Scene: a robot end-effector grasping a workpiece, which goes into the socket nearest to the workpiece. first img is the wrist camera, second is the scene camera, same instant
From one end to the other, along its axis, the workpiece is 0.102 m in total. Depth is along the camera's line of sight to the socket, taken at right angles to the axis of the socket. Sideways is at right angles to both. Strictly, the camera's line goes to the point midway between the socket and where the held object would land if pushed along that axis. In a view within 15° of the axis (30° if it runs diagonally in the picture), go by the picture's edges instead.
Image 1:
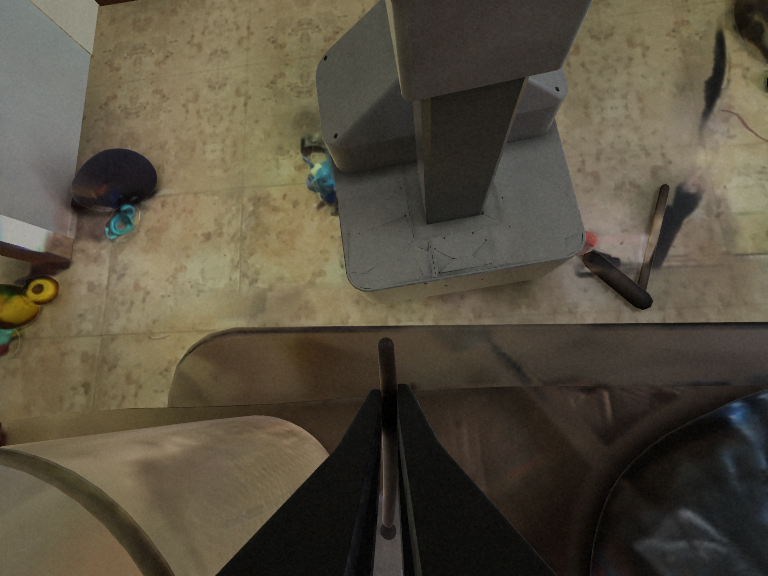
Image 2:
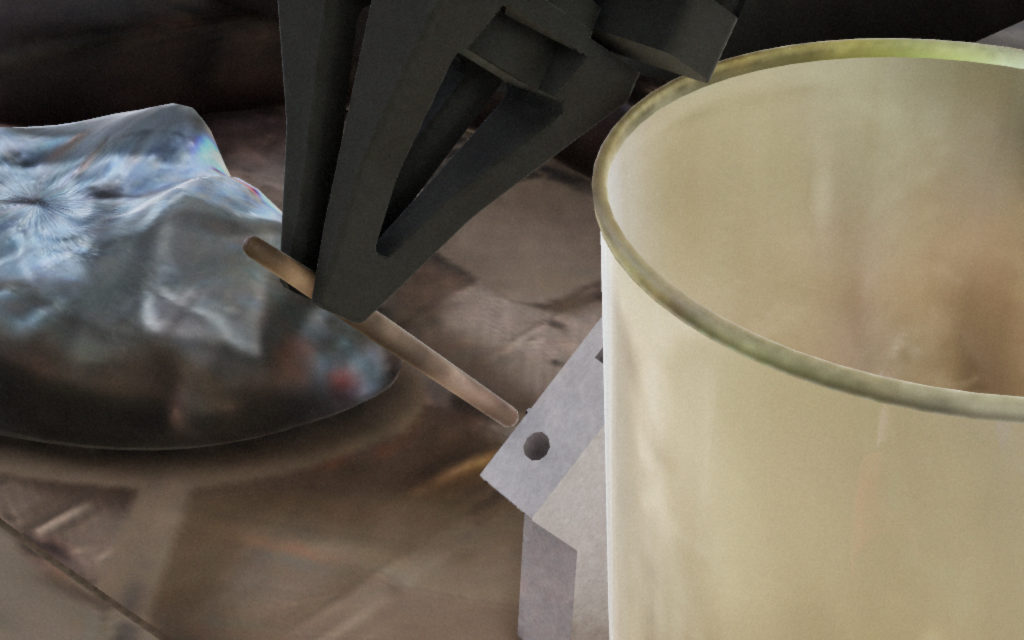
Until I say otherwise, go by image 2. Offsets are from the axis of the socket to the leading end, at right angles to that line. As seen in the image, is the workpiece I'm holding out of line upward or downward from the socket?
upward
